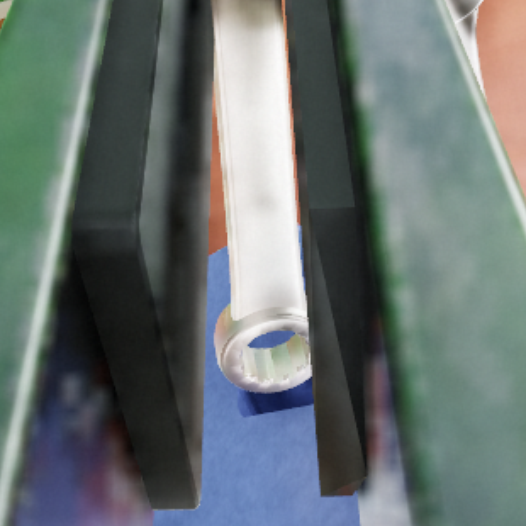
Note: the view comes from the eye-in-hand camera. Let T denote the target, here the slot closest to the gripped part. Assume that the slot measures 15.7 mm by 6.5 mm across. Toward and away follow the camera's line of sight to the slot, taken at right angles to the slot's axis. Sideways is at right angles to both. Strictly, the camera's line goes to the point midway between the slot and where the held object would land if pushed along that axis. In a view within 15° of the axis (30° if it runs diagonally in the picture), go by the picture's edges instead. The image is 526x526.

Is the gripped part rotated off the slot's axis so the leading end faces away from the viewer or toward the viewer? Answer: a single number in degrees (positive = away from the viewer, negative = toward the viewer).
-2
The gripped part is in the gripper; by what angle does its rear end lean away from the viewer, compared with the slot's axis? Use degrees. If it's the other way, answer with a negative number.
2
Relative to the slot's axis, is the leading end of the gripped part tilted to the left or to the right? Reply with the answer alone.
left
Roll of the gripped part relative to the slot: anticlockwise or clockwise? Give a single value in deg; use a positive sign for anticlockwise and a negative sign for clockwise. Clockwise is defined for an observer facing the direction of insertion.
9
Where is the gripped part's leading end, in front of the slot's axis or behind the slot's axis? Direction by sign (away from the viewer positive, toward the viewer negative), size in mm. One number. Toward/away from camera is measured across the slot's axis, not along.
-3.9
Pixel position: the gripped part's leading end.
[274, 378]
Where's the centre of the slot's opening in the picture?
[288, 387]
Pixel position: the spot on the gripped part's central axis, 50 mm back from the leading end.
[247, 70]
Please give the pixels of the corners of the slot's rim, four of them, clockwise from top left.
[236, 377], [338, 357], [343, 398], [237, 418]
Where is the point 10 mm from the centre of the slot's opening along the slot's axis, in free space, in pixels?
[269, 349]
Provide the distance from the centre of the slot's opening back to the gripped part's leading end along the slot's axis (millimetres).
9.3 mm
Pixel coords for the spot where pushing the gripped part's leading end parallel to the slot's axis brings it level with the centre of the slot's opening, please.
[292, 413]
